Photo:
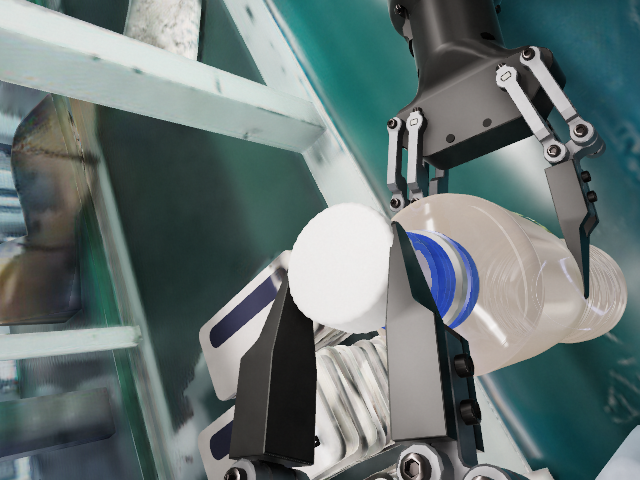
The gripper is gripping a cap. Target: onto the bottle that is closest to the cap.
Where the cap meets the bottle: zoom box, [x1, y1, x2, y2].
[250, 140, 460, 350]
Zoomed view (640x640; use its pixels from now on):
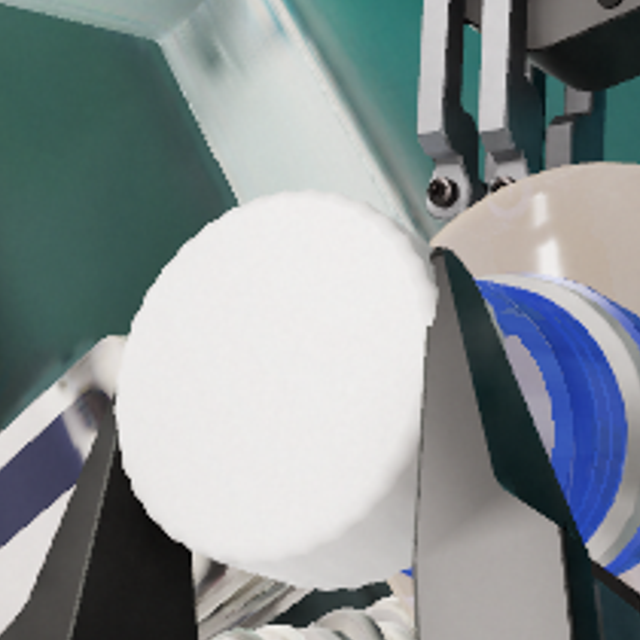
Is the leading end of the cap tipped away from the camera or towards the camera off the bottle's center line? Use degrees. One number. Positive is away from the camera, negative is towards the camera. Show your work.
Leading end at (344,408)
10 mm back along its center line: (291,382)
If it were straight, that would be at (283,404)
The difference has a component of 4.7 px towards the camera
At about 8.23 px/mm, that's 4.7 / 8.23 = 0.6 mm
Its tail end leans asin(0.6 / 10) = 3° that way, so its leading end points away from the camera
=> 3
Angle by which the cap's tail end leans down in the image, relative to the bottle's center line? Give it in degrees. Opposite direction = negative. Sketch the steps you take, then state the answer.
Leading end at (344,408)
10 mm back along its center line: (291,382)
If it were straight, that would be at (283,404)
The difference has a component of 23.0 px up in the image
At about 10.41 px/mm, that's 23.0 / 10.41 = 2.2 mm
Its tail end leans asin(2.2 / 10) = 13° that way, so its leading end points down in the image
=> -13
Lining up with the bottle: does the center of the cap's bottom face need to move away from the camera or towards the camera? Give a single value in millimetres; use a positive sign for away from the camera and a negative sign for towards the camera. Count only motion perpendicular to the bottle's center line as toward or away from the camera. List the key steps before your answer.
Leading end at (344,408), bottle at (435,431)
Gap along the axis ≈ 5.9 mm
Pushed straight on, it lands at (377,410)
Its miss has a component of 58.8 px away from the camera
Scale that way ≈ 8.23 px/mm
Offset = 58.8 / 8.23 = 7.1 mm
=> -7.1
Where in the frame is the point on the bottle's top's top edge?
(441,282)
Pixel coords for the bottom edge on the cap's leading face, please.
(313,590)
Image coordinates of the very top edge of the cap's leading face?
(373,237)
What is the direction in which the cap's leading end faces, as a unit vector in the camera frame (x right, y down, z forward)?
[0.58, 0.31, 0.76]
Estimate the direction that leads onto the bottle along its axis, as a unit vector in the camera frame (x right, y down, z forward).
[0.65, 0.09, 0.75]
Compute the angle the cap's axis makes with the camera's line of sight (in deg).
34
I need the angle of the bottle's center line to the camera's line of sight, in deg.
32
